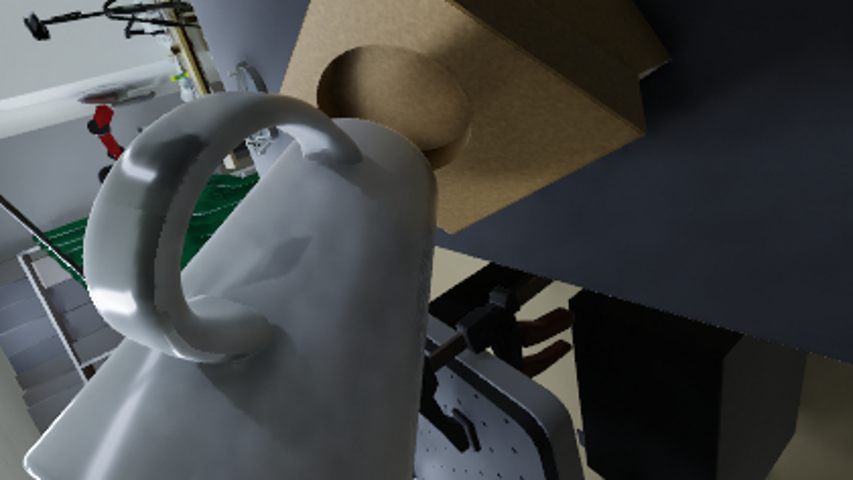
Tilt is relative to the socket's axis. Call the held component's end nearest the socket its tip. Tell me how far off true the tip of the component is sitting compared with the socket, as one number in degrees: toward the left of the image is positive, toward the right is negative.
2°
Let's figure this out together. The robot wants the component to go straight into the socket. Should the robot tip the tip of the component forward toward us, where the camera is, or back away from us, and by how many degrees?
Forward toward us, 11 degrees.
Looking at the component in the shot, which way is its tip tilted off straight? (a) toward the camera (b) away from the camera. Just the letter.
b
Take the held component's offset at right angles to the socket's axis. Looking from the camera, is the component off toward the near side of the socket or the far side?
Far side
